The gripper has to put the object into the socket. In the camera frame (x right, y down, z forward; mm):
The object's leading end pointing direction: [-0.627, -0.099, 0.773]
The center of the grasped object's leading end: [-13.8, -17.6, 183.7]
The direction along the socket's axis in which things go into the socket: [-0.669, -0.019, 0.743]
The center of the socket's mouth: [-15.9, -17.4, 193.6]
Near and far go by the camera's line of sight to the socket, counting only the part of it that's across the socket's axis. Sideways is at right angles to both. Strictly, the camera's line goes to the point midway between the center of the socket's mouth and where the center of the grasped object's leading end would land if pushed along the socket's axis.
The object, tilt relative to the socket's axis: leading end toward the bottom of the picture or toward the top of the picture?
up

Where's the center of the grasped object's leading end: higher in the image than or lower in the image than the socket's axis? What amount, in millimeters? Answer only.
higher, 1 mm

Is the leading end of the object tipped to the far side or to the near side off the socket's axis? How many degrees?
far side, 4 degrees

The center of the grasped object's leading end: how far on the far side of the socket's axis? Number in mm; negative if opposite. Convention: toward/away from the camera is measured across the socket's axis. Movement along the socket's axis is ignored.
-5
